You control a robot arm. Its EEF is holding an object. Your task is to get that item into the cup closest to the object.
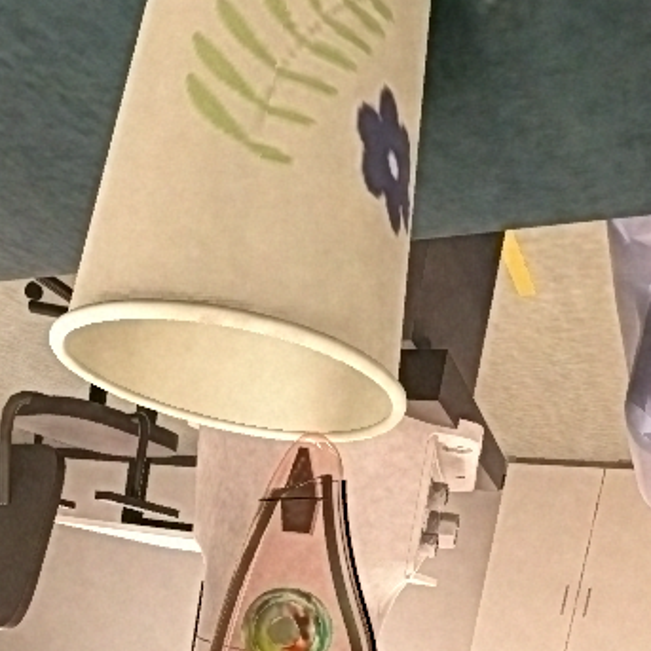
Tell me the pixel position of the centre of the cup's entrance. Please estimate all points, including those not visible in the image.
x=237, y=392

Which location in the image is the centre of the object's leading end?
x=316, y=437

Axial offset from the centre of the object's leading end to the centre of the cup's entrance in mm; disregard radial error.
6.3 mm

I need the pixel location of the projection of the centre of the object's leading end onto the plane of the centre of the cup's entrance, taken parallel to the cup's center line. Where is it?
x=322, y=407

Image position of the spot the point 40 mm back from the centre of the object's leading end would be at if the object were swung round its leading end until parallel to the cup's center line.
x=286, y=620

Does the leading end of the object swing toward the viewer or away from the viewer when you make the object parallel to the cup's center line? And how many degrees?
0°

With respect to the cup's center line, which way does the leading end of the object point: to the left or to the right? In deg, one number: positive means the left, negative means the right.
6
